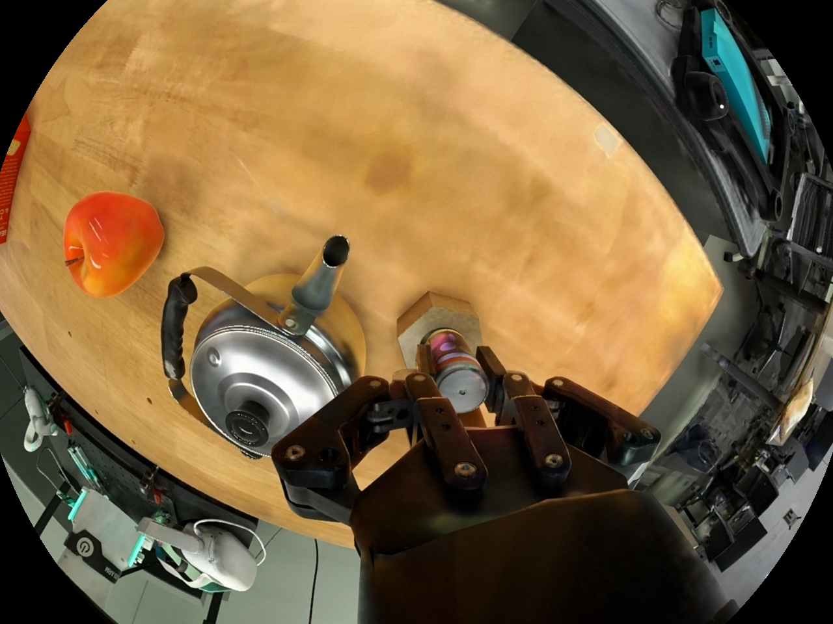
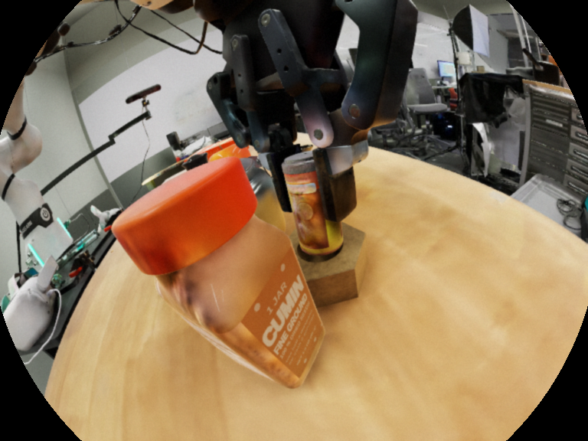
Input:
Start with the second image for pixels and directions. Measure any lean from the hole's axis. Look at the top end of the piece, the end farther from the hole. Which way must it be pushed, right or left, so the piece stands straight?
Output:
Left
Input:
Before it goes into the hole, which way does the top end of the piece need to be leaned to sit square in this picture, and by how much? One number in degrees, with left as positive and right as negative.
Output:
3.2°
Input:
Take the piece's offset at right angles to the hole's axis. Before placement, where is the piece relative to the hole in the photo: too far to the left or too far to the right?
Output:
It's too far to the right.
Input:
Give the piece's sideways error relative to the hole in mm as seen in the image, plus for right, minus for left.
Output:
+2 mm
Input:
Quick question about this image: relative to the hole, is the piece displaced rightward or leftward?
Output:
It's displaced rightward.
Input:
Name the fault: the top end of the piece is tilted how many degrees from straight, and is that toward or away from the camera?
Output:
6.0 degrees away from the camera
